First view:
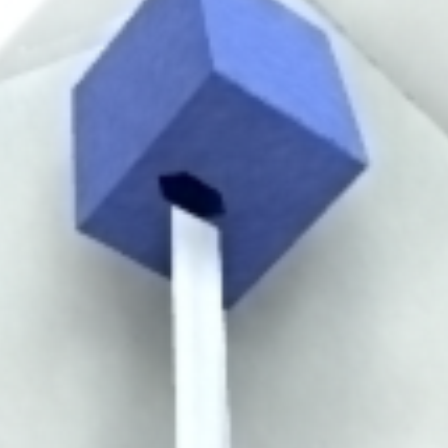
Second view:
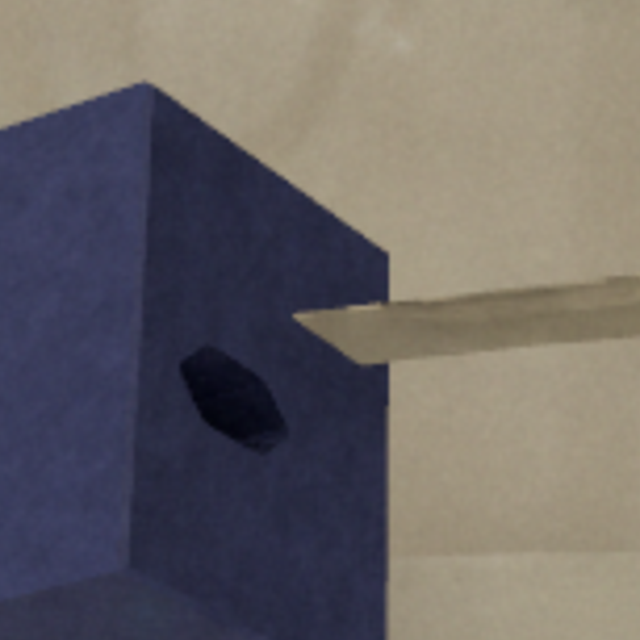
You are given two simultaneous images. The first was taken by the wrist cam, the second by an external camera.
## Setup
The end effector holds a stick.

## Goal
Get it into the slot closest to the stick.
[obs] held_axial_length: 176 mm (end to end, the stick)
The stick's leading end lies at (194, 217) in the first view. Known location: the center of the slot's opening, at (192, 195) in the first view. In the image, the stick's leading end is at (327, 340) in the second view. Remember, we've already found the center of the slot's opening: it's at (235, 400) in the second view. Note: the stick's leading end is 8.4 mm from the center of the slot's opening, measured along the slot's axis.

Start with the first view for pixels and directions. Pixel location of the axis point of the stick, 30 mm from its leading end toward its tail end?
(201, 380)
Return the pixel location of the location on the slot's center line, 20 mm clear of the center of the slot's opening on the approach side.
(204, 280)
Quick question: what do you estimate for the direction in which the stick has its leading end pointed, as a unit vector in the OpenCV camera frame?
[0.01, -0.72, 0.70]
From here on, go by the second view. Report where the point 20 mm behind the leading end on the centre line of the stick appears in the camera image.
(596, 310)
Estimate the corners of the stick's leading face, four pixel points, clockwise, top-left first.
(293, 313), (360, 361), (360, 365), (292, 317)
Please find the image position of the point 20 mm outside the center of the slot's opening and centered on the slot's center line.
(491, 329)
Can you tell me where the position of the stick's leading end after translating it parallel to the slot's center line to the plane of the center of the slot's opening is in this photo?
(222, 370)
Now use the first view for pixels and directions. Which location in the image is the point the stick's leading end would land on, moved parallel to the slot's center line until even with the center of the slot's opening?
(190, 183)
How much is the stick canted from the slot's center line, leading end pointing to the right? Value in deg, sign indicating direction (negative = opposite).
4
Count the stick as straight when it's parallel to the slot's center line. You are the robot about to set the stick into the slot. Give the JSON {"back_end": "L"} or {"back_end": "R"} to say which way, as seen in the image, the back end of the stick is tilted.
{"back_end": "L"}
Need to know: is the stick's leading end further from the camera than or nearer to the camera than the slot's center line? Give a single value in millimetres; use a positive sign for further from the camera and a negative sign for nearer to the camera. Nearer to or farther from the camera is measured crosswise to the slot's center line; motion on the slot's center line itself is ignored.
-2
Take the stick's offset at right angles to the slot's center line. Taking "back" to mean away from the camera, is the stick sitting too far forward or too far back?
too far forward
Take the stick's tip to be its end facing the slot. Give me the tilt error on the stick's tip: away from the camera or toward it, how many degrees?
Toward the camera, 7°
